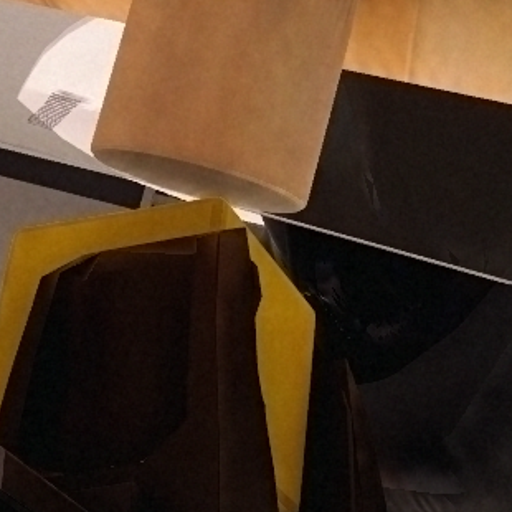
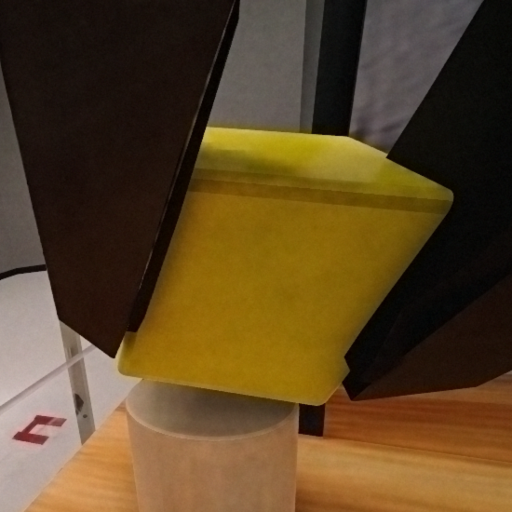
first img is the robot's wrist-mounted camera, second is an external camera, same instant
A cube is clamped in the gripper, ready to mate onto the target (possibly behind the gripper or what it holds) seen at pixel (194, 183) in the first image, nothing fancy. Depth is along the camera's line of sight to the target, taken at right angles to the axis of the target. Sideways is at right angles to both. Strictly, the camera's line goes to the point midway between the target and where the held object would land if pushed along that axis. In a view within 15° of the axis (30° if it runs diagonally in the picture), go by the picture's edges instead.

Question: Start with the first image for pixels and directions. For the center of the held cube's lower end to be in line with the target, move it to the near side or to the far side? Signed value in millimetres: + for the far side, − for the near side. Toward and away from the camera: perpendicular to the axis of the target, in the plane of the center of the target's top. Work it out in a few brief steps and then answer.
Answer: The first image: leading end at (167, 267), target at (194, 183)
The second image: leading end at (202, 333), target at (203, 394)
Let g be the gap along the axis, d the offset away from the first image's camera, and s the offset to the right in the first image
s ≈ -0.6 mm
In the first image it looks 11.4 mm out along the axis: 0.99 g + 0.15 d = 11.4
In the second image it looks 0.2 mm across the axis (right is positive): -0.91 d - 0.41 s = 0.2
Solving: g = 11.5 mm, d = 0.1 mm
So: -0.1
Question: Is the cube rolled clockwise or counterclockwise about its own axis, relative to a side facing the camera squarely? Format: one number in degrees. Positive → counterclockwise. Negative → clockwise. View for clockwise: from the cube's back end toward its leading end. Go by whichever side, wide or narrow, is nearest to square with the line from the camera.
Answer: +31
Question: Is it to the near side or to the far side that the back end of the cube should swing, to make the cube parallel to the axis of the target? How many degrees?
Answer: 25° to the far side
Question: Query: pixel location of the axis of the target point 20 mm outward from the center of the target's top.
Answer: (154, 332)
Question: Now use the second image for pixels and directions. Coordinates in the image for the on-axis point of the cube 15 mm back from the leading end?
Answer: (235, 253)
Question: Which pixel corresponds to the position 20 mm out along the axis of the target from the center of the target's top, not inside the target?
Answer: (198, 287)
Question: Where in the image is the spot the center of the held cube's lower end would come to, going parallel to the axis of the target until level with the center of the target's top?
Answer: (205, 392)
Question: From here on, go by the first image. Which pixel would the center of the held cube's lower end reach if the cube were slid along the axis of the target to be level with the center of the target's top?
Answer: (190, 182)
